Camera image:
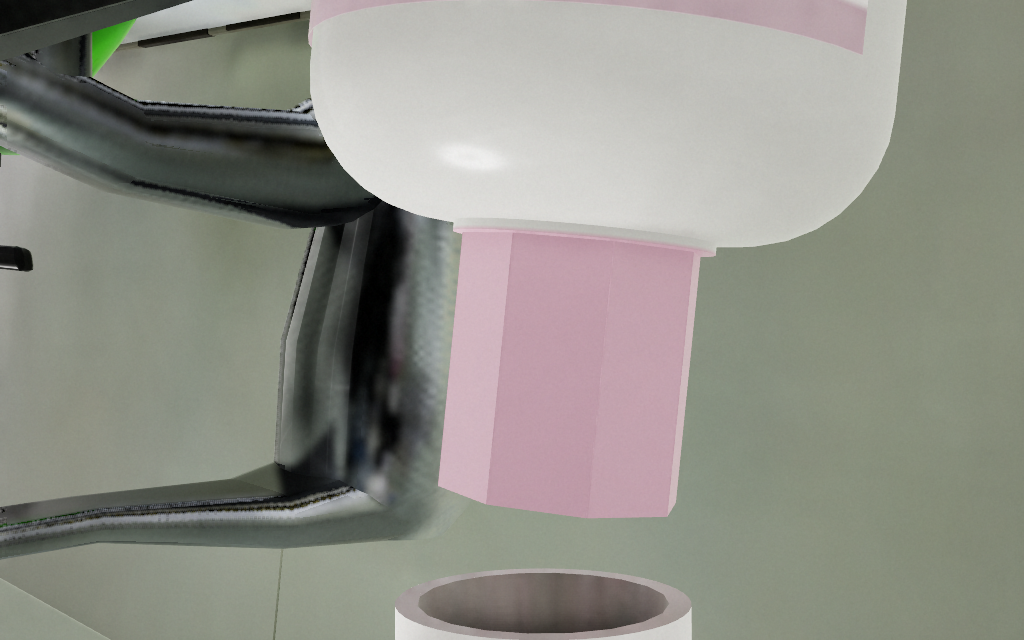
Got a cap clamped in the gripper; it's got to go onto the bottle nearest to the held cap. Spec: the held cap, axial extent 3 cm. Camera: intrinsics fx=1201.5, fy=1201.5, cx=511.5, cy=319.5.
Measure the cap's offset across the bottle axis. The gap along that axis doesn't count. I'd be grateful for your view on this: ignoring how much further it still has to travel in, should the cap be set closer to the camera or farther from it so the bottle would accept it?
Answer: closer

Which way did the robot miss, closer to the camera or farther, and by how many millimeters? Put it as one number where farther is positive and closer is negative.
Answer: +4.3 mm

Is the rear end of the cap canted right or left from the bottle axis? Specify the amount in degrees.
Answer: 6° right

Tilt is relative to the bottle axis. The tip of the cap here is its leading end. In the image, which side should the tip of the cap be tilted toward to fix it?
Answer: Right
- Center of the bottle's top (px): x=559, y=495
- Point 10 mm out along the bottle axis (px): x=547, y=625
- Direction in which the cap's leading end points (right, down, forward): [0.00, -1.00, -0.01]
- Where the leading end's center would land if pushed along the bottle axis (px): x=553, y=486
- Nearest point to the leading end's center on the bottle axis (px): x=548, y=614
